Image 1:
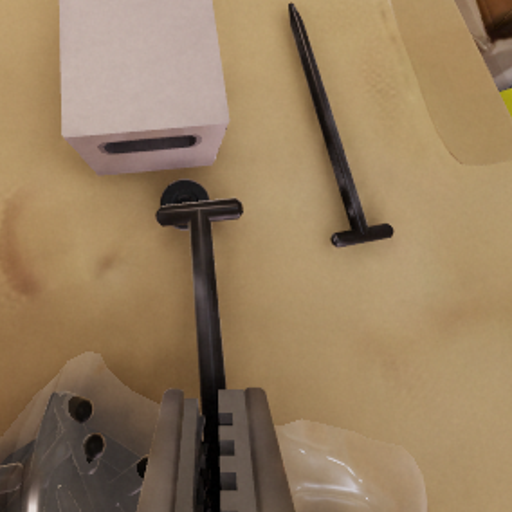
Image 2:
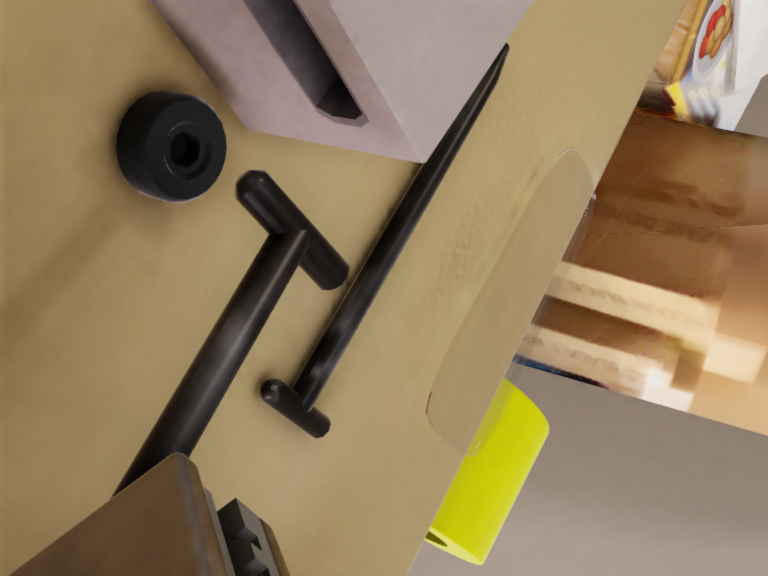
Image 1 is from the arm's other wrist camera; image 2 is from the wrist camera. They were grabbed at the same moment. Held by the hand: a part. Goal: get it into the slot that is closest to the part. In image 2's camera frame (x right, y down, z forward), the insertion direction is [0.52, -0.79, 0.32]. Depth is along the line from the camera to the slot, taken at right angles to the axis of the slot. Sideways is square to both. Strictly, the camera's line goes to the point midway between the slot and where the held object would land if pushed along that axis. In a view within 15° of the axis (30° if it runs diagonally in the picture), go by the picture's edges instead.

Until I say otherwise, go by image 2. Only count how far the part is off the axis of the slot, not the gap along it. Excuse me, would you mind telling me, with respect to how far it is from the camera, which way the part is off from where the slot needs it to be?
Too far from the camera
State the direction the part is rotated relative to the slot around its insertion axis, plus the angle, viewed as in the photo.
counterclockwise, 10°
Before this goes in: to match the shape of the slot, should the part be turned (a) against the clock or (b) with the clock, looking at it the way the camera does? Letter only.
b
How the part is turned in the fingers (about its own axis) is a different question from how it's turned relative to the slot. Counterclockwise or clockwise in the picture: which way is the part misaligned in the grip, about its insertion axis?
counterclockwise
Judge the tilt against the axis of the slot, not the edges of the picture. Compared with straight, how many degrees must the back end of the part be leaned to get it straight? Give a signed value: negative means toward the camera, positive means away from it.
+9°
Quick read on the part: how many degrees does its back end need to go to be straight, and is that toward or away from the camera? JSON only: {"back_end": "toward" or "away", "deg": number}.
{"back_end": "away", "deg": 9}
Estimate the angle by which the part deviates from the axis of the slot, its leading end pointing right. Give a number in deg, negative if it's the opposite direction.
-4
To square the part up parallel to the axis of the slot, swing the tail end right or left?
Left
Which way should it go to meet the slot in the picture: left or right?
Left
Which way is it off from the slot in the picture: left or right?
Right
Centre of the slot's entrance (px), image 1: (150, 145)
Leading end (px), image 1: (198, 202)
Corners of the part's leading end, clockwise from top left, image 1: (154, 204), (241, 194), (241, 200), (158, 210)
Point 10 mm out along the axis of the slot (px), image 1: (154, 182)
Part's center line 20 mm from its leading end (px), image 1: (205, 294)
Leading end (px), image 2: (302, 217)
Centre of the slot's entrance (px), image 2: (301, 52)
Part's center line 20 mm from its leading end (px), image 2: (223, 352)
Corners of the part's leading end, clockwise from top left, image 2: (241, 164), (265, 160), (359, 266), (334, 267)
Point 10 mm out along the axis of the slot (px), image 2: (257, 110)
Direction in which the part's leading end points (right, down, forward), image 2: [0.40, -0.80, 0.45]
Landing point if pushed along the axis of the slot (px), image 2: (375, 114)
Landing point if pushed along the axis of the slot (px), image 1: (190, 131)
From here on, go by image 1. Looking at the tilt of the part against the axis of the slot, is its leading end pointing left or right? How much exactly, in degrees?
2° right
